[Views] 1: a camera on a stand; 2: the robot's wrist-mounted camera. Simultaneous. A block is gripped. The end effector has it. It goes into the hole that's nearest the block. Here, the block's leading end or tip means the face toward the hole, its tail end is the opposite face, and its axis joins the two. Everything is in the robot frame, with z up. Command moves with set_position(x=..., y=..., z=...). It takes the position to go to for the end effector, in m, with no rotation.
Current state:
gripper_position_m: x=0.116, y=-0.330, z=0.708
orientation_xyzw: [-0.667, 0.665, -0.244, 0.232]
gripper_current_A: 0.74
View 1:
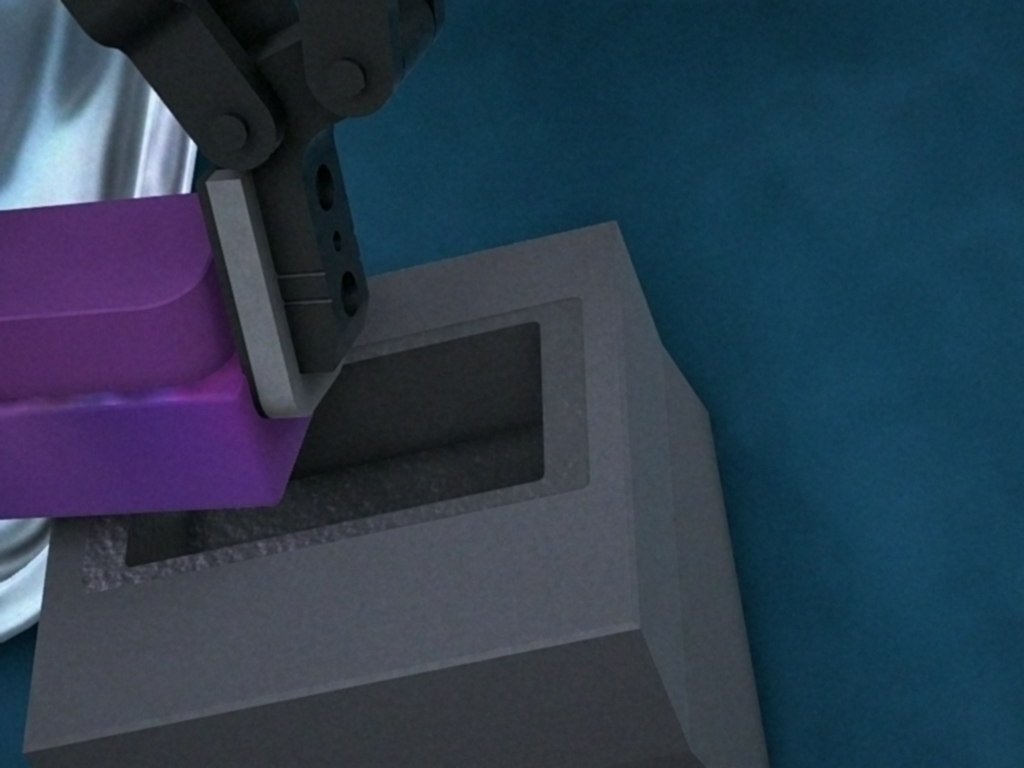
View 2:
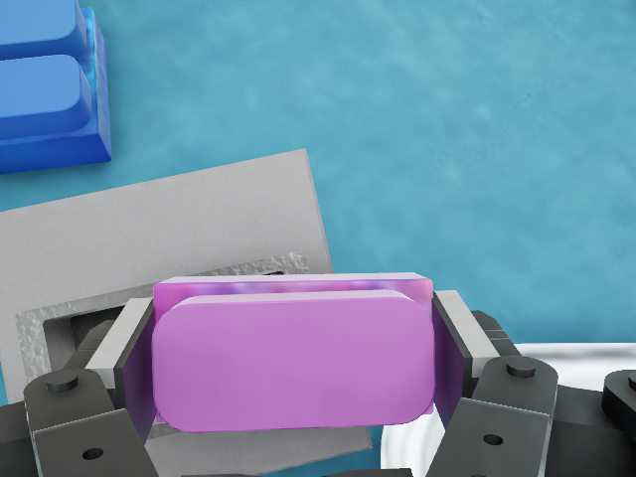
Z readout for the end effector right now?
0.708
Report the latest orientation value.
[-0.667, 0.665, -0.244, 0.232]
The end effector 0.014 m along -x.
set_position(x=0.102, y=-0.330, z=0.708)
